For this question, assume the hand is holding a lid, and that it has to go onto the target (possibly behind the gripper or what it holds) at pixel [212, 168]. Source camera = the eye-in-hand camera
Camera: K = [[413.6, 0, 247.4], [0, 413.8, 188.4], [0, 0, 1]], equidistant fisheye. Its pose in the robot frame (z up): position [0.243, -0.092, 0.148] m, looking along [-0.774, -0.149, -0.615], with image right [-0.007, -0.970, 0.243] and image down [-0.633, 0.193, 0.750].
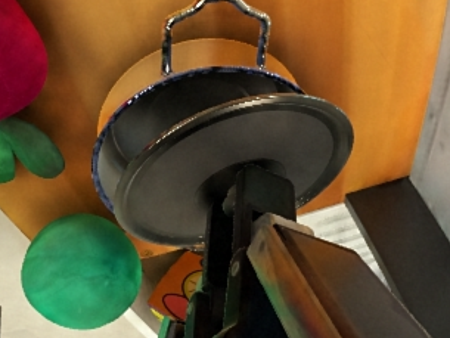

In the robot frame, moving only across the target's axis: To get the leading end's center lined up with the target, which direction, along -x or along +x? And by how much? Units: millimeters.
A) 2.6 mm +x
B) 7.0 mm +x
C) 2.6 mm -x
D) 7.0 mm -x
C
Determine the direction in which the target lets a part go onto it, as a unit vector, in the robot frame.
[0.00, 0.00, -1.00]
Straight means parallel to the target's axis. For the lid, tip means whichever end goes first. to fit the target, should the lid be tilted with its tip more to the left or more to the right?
right
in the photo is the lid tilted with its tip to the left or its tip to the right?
left
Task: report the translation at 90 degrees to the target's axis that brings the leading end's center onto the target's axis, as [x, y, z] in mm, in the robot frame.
[-2.6, 8.2, 0.0]
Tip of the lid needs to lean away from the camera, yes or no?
Yes
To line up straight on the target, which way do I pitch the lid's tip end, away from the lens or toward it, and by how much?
Away from the lens, 10°
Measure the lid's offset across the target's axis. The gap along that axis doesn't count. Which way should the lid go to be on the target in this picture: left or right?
left
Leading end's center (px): (237, 181)
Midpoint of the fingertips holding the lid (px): (245, 194)
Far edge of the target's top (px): (232, 231)
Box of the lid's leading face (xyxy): [112, 90, 351, 241]
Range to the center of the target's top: 17.2 cm
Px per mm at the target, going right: 2.4
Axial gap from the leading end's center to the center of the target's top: 11.5 mm
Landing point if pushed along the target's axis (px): (231, 160)
